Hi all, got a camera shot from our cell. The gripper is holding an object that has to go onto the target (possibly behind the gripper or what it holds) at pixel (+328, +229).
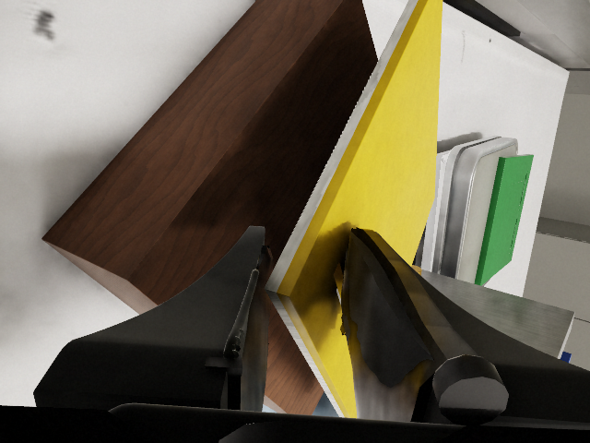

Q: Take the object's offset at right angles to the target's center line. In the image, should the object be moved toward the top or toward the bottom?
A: Bottom

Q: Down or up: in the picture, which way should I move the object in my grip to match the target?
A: down

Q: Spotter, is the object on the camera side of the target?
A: Yes

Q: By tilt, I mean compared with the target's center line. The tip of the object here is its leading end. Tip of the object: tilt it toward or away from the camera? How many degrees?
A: Away, 11°
